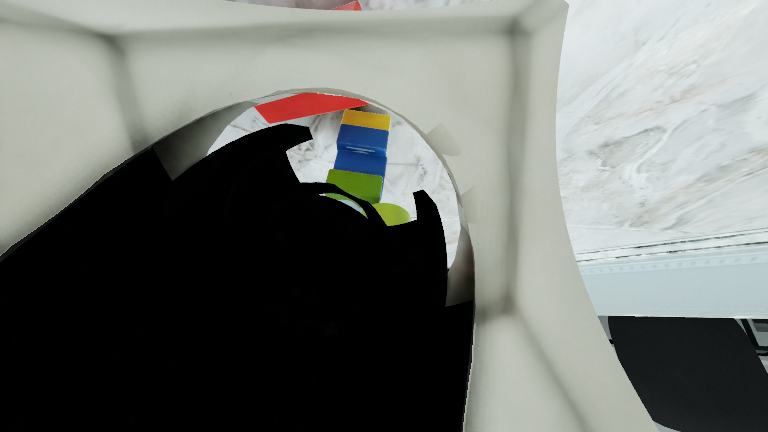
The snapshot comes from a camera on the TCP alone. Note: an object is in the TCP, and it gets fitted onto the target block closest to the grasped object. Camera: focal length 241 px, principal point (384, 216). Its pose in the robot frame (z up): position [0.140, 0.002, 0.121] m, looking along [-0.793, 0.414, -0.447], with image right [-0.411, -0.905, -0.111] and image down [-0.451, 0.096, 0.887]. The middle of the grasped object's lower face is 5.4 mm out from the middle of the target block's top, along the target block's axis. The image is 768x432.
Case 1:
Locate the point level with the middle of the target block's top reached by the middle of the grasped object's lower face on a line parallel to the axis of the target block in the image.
(386, 211)
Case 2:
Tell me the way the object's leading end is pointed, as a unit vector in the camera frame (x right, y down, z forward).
[0.03, -0.76, 0.65]
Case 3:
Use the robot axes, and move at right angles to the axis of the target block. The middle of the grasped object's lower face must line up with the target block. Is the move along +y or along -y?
+y
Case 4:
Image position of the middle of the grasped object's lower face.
(385, 220)
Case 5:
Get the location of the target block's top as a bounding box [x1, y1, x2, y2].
[322, 190, 379, 222]
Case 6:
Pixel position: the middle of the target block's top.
(352, 207)
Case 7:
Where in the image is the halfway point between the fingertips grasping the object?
(384, 238)
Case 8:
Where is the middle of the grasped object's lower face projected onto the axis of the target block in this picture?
(350, 216)
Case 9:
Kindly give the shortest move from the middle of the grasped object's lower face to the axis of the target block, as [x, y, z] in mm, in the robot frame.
[8.0, 16.8, 0.0]
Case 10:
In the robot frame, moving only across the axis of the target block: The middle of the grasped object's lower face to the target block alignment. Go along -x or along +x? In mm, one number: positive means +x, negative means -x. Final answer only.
8.0
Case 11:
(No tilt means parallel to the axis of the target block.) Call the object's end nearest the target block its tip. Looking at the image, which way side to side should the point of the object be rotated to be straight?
Right
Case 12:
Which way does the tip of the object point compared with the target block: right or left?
Left
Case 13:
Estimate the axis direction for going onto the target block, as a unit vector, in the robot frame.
[0.00, 0.00, -1.00]
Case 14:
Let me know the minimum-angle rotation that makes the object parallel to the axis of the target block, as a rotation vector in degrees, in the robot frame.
[-10, -11, 0]
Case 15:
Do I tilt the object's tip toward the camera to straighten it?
Yes.
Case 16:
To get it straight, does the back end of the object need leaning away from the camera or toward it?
Away from the camera
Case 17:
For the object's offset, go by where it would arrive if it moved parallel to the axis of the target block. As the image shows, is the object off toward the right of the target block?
Yes
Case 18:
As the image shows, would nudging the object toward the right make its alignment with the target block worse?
Yes
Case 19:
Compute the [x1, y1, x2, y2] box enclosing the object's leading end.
[358, 201, 411, 235]
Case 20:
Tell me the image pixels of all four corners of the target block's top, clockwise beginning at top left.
(322, 190), (379, 197), (376, 222), (330, 215)
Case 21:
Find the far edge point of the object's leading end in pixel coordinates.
(381, 235)
